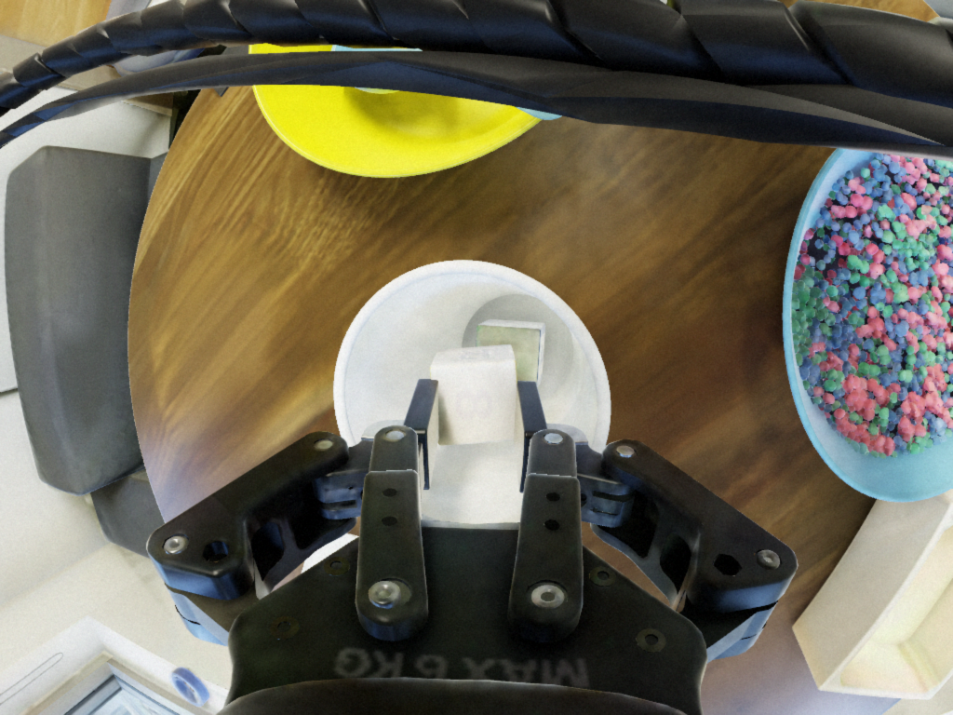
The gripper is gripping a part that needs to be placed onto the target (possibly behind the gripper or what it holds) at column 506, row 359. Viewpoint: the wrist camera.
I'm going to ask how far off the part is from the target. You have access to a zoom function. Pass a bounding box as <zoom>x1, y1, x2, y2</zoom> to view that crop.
<zoom>410, 270, 580, 440</zoom>
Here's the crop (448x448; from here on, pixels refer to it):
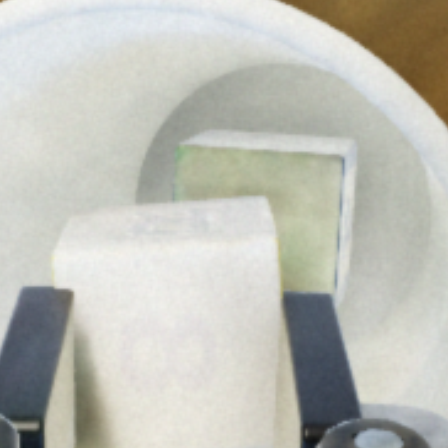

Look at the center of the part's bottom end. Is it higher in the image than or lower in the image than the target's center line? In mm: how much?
3.7 mm lower

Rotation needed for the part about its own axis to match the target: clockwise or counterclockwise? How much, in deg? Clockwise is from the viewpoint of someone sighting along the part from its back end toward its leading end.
7° clockwise

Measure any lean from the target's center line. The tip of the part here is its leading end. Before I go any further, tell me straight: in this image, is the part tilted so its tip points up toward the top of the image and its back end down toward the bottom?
Yes

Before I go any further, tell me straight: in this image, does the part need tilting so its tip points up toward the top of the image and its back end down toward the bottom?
No

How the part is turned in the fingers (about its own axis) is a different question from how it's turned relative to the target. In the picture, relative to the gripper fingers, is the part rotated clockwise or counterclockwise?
It's rotated counterclockwise.

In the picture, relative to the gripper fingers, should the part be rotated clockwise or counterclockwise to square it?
It should be rotated clockwise.

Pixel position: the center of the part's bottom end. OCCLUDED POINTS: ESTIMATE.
(177, 295)

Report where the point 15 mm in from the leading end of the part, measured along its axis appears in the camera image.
(175, 324)

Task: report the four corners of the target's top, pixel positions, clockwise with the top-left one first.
(172, 143), (344, 155), (333, 325), (166, 309)

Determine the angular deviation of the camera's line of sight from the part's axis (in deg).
16

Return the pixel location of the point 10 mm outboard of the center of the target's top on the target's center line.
(243, 245)

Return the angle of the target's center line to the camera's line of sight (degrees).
15

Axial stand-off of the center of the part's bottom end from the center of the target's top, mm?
Can't tell exactly when looking along the axis: probably 23 to 46 mm. A side view would settle it.

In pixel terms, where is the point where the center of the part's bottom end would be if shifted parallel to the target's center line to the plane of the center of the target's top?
(219, 253)

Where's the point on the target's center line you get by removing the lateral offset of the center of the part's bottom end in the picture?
(216, 273)

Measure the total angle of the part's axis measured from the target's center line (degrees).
12
